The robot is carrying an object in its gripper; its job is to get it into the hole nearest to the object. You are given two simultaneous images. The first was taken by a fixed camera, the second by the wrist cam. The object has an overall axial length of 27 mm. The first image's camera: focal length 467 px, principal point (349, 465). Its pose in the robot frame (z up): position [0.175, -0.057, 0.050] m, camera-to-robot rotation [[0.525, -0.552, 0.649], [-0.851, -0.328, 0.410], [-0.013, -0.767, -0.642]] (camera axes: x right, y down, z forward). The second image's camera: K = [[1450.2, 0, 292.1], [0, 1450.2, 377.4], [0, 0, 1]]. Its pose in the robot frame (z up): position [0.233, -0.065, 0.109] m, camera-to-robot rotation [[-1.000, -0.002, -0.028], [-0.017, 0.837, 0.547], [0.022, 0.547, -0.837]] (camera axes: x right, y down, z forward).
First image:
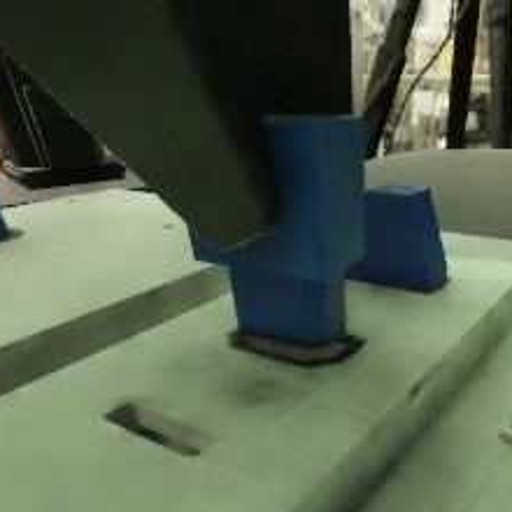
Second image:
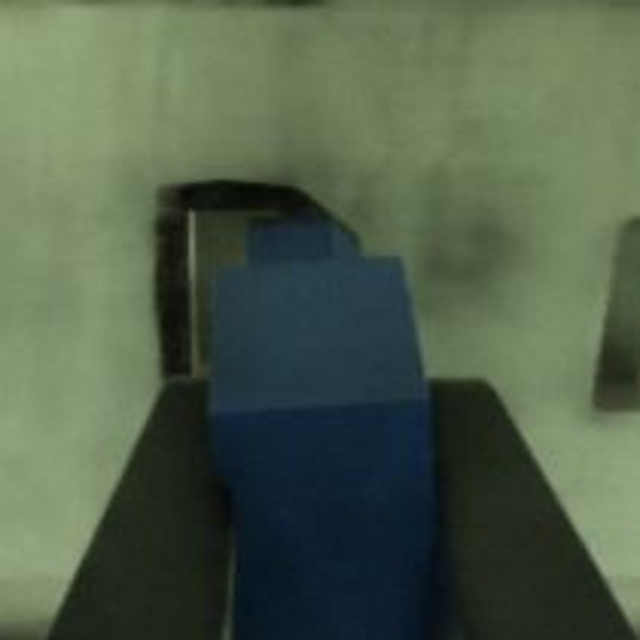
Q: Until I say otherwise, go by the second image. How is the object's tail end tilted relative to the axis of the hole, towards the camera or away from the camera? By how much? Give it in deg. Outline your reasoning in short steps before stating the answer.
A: Leading end at (308, 316)
20 mm back along its center line: (322, 486)
If it were straight, that would be at (319, 486)
The difference has a component of 0.3 px away from the camera
At about 13.18 px/mm, that's 0.3 / 13.18 = 0.0 mm
Its tail end leans asin(0.0 / 20) = 0° that way
=> 0°
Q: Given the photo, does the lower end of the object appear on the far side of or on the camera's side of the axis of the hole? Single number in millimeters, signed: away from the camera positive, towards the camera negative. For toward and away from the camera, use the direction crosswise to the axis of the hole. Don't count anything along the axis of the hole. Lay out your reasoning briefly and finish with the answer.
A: The second image: leading end at (308, 316), hole at (256, 321)
The first image: leading end at (287, 331), hole at (291, 341)
Let g be the gap along the axis, d the offset away from the second image's camera, and s the offset to the right in the second image
s ≈ 3.9 mm
In the second image it looks -0.3 mm out along the axis: 0.51 g + 0.86 d - 0.03 s = -0.3
In the first image it looks 1.5 mm out along the axis: 0.91 g + 0.25 d - 0.33 s = 1.5
Solving: g = 3.7 mm, d = -2.4 mm
=> -2.4
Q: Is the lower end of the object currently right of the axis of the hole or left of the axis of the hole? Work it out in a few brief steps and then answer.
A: Leading end at (308, 316), hole at (256, 321)
Gap along the axis ≈ 3.8 mm
Pushed straight in, it lands at (307, 290)
Its miss has a component of 52.2 px right
Scale that way ≈ 13.41 px/mm
Offset = 52.2 / 13.41 = 3.9 mm
=> Right
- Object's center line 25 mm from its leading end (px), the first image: (266, 135)
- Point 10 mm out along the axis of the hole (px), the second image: (256, 395)
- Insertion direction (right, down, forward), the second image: [-0.02, -0.55, 0.84]
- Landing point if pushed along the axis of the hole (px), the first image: (290, 353)
